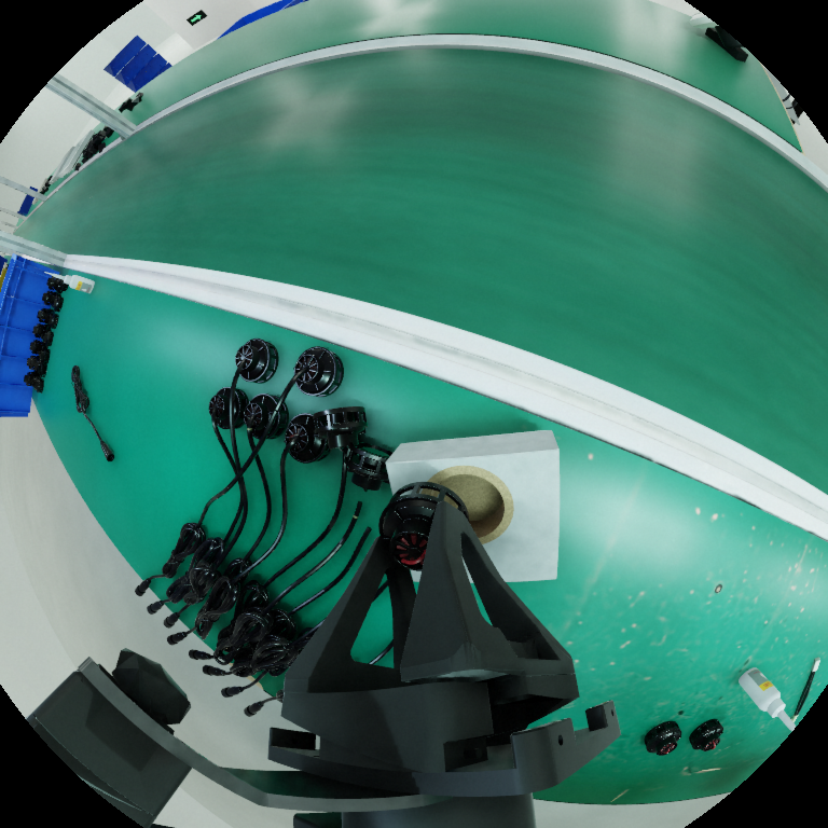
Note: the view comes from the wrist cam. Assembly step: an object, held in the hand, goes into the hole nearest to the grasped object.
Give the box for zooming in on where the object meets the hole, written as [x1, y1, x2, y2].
[330, 390, 540, 600]
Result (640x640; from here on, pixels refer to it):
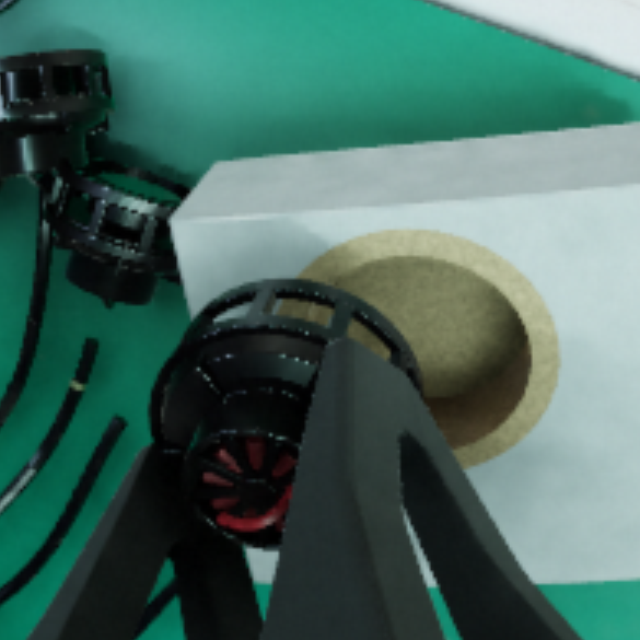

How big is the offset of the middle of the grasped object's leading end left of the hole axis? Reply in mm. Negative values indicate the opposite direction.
16.6

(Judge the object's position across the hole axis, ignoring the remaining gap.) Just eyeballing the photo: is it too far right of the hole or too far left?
It's too far left.

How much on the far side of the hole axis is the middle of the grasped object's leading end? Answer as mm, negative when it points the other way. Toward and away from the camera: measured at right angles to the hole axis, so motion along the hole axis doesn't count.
-3.5

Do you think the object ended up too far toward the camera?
Yes

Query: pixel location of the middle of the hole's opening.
(414, 360)

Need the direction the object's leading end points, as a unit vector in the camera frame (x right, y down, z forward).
[0.24, -0.30, 0.92]

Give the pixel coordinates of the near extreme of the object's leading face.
(327, 283)

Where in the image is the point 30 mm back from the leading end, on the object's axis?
(250, 512)

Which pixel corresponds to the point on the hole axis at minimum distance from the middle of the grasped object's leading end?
(396, 435)

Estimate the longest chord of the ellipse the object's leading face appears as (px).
249 px

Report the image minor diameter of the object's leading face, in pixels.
198 px

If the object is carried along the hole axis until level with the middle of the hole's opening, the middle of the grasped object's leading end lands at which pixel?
(327, 316)

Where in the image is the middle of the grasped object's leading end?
(298, 386)

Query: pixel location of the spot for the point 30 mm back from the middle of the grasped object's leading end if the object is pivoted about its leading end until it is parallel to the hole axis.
(247, 508)

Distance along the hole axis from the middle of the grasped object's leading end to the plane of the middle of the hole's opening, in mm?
22.4 mm
